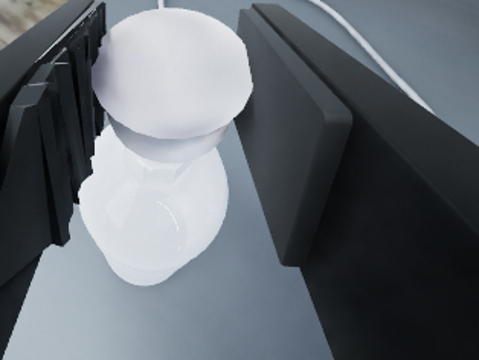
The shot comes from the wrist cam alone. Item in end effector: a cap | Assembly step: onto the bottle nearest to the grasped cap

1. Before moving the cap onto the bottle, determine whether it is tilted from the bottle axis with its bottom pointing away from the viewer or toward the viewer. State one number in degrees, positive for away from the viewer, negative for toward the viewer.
+1
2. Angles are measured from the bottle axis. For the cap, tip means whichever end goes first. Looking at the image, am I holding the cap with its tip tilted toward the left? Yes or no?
No
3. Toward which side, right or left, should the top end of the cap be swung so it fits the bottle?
right
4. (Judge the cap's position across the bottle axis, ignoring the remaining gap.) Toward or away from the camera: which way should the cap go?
Away from the camera
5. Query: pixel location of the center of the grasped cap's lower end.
(168, 102)
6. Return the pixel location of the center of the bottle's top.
(160, 133)
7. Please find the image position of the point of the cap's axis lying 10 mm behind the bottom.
(170, 80)
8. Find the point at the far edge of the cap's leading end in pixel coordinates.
(176, 55)
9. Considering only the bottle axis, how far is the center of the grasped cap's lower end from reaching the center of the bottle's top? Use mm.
29.5 mm
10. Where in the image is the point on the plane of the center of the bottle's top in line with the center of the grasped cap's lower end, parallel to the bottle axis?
(160, 148)
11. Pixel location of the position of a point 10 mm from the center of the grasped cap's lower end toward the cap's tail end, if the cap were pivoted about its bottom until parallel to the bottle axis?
(172, 80)
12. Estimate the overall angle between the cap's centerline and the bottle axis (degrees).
3
